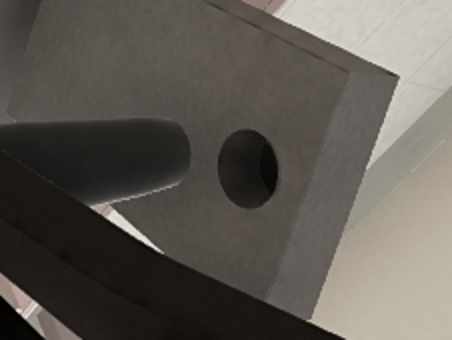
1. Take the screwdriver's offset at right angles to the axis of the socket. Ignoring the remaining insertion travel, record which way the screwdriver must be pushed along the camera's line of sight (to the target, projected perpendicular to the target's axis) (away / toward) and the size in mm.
Away, 1.9 mm
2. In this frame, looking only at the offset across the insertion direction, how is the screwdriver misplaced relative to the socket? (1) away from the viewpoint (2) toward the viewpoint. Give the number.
2
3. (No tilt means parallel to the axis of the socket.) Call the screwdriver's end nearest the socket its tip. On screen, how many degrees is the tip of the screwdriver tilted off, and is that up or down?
3.2°, up
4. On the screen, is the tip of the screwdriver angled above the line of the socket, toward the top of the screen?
Yes
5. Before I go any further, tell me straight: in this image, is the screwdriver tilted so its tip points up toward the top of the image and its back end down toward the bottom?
Yes
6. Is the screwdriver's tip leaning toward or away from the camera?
It's leaning away from the camera.
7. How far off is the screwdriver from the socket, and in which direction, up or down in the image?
3.3 mm up
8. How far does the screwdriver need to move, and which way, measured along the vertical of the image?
3.3 mm toward the bottom
